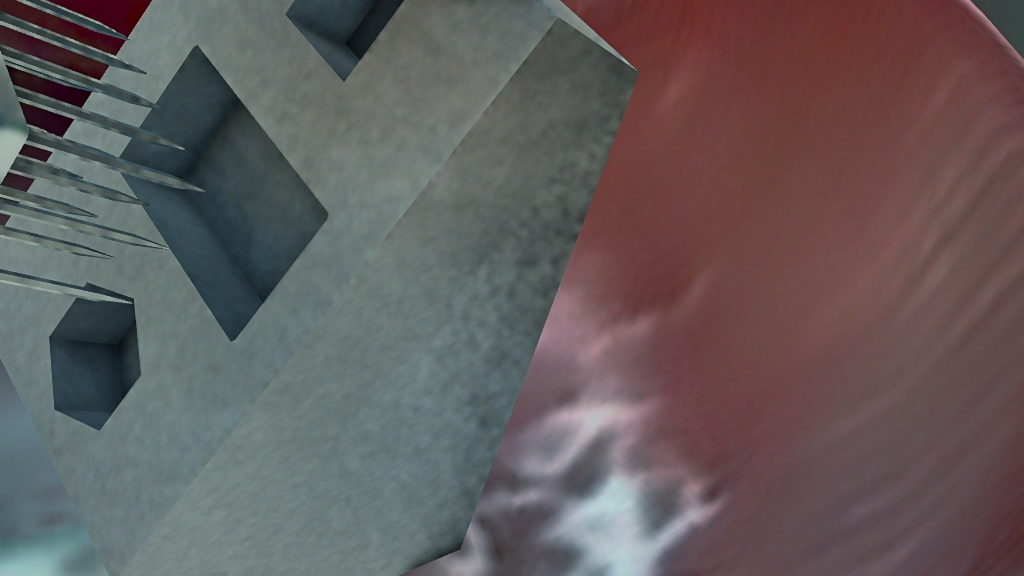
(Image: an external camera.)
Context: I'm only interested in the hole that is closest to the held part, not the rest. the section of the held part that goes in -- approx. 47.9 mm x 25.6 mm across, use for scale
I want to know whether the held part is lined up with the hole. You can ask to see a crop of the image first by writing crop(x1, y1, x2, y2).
crop(0, 0, 530, 530)
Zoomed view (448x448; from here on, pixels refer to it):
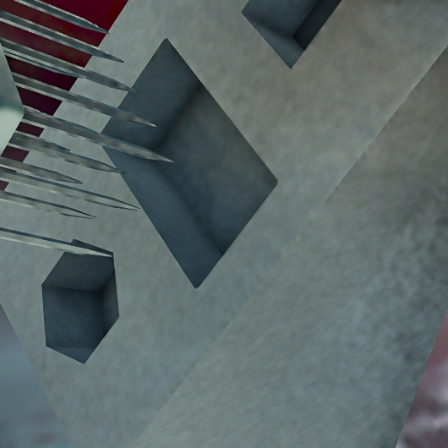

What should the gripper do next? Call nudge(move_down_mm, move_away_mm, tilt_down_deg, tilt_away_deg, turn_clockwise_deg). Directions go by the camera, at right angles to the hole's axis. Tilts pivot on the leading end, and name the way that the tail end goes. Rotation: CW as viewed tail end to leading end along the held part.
nudge(-0.1, 0.3, 2, -9, -1)

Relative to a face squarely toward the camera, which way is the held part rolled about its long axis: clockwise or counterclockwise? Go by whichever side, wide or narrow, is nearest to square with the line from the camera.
clockwise

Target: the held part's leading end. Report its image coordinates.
(110, 139)

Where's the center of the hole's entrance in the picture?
(180, 158)

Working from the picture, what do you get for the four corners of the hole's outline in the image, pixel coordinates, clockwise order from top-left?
(165, 36), (279, 181), (196, 290), (96, 138)

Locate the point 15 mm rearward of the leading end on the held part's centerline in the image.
(39, 117)

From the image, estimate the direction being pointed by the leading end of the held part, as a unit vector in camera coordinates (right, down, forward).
[0.65, 0.20, 0.73]

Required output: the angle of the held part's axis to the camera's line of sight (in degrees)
63°

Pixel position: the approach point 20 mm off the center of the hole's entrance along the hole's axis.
(105, 137)

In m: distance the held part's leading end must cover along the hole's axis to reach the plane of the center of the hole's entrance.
0.0190 m

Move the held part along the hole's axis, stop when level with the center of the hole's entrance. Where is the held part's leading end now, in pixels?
(181, 158)

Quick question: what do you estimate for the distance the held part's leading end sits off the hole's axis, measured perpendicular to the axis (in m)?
0.0003 m
